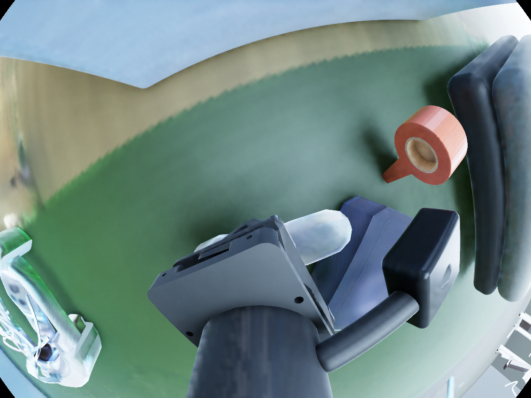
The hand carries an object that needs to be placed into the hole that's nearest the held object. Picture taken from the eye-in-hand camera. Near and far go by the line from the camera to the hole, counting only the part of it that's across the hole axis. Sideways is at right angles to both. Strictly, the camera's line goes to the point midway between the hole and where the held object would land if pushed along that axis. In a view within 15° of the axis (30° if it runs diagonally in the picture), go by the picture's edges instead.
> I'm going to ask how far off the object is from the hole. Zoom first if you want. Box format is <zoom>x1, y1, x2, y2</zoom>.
<zoom>220, 70, 460, 310</zoom>
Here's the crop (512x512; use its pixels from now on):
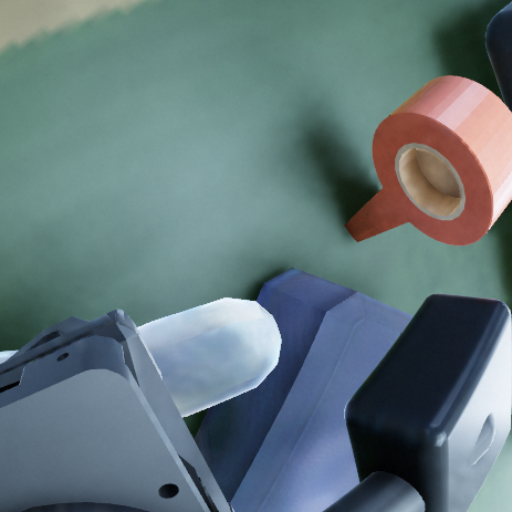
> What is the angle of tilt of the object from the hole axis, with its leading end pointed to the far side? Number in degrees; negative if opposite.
-8
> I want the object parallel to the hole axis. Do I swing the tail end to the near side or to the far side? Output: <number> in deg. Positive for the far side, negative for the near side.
-8
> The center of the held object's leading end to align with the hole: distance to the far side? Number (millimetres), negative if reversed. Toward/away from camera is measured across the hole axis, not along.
5
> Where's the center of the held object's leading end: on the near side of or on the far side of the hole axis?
near side
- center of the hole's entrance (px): [429, 182]
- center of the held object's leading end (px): [276, 328]
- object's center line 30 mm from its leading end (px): [199, 357]
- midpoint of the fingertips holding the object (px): [89, 373]
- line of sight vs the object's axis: 84 deg
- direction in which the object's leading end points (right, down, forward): [0.91, -0.35, -0.20]
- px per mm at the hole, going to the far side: 1.4
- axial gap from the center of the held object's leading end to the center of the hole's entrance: 101 mm
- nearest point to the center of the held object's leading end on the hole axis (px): [272, 329]
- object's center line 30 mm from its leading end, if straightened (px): [212, 381]
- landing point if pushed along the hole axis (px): [434, 178]
